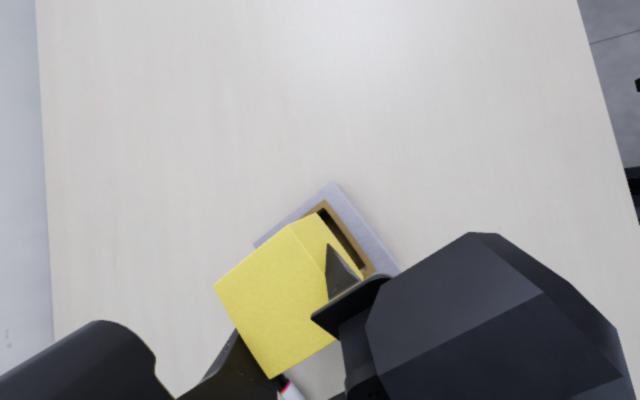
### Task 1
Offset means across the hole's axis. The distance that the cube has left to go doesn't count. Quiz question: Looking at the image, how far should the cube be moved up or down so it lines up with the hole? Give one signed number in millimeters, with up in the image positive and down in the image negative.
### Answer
+3 mm
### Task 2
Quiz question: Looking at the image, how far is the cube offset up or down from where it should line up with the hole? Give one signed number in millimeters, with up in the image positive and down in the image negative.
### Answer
-3 mm
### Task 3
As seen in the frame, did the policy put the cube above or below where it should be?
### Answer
Below
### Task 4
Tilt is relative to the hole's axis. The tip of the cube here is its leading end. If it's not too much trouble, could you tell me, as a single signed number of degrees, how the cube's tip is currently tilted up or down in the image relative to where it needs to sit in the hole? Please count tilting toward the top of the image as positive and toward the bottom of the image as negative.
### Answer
+6°
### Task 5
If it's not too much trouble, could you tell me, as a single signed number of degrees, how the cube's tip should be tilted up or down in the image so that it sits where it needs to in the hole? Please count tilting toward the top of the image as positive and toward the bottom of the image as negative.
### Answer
-6°
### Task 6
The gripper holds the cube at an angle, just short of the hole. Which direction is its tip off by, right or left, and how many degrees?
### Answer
Left, 2 degrees
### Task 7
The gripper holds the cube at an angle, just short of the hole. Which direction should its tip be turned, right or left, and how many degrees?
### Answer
Right, 2 degrees
